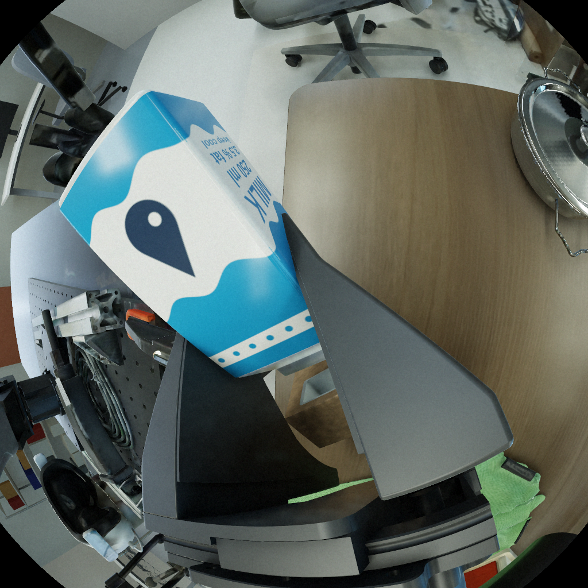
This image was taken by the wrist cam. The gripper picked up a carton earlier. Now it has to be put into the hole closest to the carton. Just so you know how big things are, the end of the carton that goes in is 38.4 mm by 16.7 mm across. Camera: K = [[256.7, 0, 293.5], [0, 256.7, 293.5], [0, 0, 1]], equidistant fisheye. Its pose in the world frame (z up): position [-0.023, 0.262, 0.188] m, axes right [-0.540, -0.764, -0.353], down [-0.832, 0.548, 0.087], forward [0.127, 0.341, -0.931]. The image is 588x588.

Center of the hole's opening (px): [337, 374]
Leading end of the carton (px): [322, 359]
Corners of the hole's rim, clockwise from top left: [306, 380], [370, 344], [374, 366], [302, 403]
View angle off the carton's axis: 44°
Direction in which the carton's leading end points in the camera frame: [0.55, 0.67, 0.51]
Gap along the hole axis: 14.3 mm
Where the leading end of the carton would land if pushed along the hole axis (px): [341, 380]
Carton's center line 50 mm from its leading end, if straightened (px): [242, 270]
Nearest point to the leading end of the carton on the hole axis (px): [318, 354]
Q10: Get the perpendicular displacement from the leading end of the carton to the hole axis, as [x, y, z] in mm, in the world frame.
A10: [2.0, 2.3, -5.4]
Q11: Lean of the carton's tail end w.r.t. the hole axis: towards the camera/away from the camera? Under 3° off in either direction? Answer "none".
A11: Towards
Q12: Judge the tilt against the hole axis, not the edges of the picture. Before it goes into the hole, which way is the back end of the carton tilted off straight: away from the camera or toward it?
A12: The back end is tilted 19° toward the camera.
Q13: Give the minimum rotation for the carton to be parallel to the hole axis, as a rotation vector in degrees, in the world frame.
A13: [-3, 18, 7]
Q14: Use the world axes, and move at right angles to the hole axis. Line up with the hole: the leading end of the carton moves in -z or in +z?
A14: -z
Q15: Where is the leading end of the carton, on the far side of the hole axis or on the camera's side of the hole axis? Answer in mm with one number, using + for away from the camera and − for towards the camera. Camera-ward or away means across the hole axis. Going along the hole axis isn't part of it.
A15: -6.2
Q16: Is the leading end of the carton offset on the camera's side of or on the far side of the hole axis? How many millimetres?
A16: Camera's side, 6.2 mm
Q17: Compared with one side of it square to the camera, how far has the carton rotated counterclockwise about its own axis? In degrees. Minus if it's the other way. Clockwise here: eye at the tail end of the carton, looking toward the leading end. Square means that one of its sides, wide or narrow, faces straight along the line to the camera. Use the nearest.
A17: -26
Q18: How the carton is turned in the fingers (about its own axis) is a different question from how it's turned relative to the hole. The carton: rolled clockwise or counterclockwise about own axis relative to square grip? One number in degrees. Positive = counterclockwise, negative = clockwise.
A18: -1
